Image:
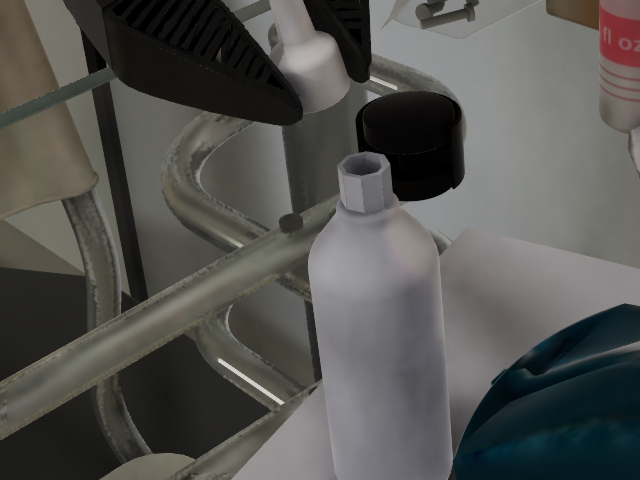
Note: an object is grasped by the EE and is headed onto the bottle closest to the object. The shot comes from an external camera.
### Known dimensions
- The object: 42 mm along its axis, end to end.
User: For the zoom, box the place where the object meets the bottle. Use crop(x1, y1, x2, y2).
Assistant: crop(200, 0, 470, 270)
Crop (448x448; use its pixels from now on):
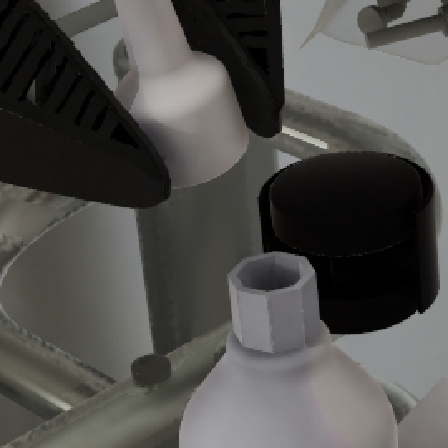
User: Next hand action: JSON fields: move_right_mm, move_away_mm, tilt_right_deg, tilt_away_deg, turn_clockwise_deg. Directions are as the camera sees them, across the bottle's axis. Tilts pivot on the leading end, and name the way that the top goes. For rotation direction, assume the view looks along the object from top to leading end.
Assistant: {"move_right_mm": 10.8, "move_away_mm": 2.9, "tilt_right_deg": 9, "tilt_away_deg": 4, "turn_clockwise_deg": 0}
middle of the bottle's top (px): (271, 273)
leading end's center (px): (192, 157)
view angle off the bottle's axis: 60 degrees
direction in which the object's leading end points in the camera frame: [0.26, 0.77, 0.59]
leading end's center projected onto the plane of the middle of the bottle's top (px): (208, 289)
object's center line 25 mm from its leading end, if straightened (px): (174, 13)
